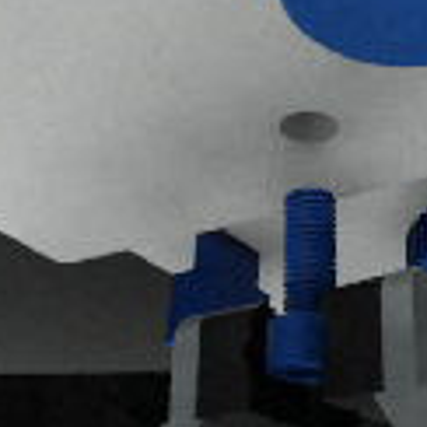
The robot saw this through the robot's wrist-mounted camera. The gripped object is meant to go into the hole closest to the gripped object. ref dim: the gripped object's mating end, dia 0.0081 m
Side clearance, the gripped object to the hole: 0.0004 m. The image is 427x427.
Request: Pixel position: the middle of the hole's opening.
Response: [309, 128]
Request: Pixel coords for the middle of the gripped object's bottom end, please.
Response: [310, 198]
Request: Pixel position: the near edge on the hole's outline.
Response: [309, 112]
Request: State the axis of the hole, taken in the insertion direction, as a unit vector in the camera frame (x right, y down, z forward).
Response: [0.04, -0.84, 0.54]
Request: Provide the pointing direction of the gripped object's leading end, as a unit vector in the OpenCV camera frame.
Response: [0.00, -0.87, 0.49]
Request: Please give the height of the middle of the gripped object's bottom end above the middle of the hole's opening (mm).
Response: 6.3
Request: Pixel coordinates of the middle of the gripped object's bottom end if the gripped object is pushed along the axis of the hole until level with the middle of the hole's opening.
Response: [311, 163]
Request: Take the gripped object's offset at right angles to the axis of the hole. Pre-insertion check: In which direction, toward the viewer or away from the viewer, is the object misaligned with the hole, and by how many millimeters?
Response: Away from the viewer, 10.6 mm
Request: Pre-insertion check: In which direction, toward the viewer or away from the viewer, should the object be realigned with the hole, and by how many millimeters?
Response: Toward the viewer, 10.6 mm
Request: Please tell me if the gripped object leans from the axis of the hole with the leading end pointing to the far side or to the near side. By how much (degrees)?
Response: 3 deg to the near side
